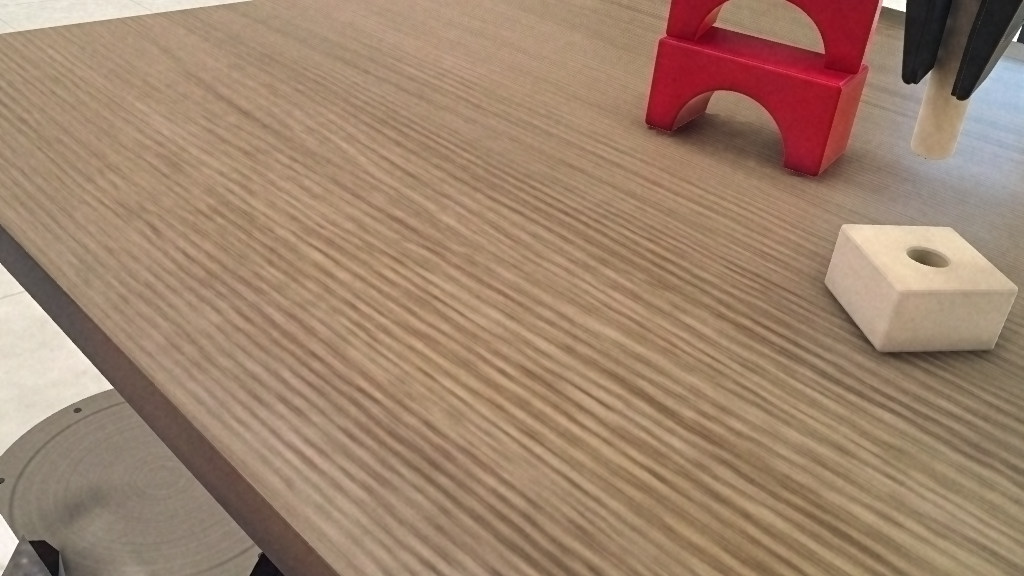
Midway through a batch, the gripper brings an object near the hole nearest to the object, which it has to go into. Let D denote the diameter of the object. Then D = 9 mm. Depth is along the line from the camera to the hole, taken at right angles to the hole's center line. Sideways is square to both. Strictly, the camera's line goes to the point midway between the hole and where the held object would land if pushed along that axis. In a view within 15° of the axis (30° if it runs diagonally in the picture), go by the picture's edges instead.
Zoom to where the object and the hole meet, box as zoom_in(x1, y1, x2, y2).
zoom_in(654, 0, 1024, 370)
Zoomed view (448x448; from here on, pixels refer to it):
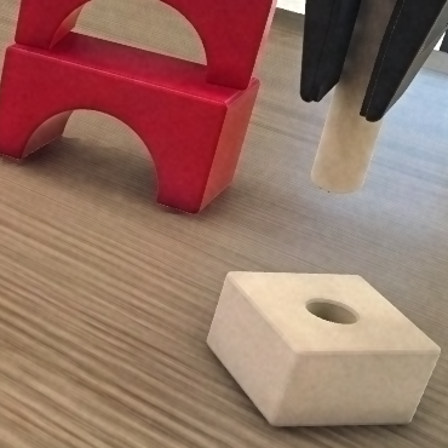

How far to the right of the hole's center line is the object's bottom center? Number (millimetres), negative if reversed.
-6.8

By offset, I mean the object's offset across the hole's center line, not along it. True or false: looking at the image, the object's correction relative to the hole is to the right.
True

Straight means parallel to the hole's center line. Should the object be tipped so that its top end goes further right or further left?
right

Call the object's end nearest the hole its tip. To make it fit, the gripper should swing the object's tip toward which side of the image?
Left

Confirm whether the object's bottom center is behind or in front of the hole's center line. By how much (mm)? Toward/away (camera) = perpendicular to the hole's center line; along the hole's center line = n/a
Behind, 3.8 mm

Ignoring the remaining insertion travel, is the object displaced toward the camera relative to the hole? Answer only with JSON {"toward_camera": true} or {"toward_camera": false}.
{"toward_camera": false}

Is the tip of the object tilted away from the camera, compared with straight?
Yes

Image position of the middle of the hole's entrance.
(332, 309)

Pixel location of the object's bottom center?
(336, 180)

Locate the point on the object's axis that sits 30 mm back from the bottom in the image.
(381, 29)

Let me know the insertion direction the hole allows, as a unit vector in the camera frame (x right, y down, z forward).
[-0.09, 0.85, 0.52]

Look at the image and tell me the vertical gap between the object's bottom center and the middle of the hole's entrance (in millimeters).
23.0 mm

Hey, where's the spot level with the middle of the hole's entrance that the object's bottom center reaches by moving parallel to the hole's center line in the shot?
(298, 291)

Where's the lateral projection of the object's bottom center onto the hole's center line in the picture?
(373, 196)

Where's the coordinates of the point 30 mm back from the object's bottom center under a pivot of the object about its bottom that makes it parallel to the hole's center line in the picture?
(393, 15)

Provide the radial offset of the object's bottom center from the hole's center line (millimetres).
7.8 mm
